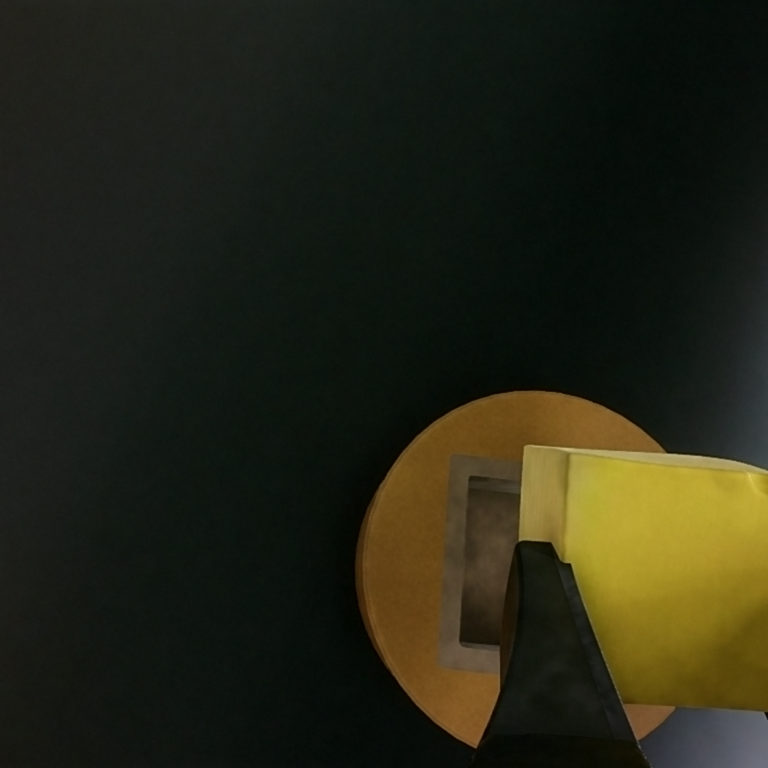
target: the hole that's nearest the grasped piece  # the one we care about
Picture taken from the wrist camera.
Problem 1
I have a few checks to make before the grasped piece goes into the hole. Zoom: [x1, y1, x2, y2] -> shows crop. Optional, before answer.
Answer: [320, 360, 700, 740]
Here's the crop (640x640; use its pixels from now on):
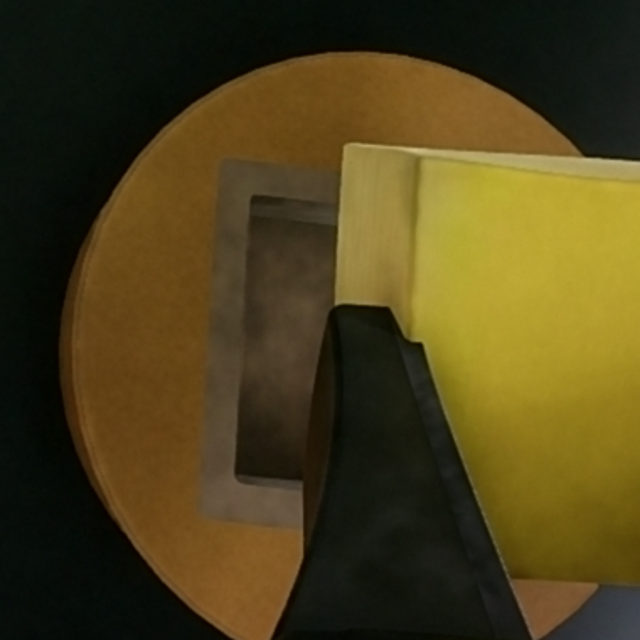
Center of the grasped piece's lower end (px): (487, 307)
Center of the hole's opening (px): (378, 347)
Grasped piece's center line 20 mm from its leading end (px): (548, 346)
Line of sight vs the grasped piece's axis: 19°
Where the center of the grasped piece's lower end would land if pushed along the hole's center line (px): (404, 317)
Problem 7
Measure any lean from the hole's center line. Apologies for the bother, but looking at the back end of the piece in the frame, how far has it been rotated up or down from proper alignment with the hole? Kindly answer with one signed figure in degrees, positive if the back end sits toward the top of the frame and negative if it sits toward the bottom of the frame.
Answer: -13°
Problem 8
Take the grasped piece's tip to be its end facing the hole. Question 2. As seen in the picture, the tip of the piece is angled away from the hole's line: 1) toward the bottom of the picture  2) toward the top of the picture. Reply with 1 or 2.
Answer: 2
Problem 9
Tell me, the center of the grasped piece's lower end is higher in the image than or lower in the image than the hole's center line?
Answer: Higher
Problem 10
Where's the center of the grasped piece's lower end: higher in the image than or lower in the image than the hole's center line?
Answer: Higher
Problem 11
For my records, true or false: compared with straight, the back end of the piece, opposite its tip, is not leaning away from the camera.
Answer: True
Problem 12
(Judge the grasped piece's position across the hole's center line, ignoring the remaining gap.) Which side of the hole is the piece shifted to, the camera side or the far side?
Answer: The far side, 4.2 mm.
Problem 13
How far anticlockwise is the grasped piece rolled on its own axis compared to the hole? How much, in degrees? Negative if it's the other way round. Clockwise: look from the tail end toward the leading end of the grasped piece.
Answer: 2
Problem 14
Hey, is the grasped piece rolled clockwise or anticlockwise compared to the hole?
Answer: Anticlockwise
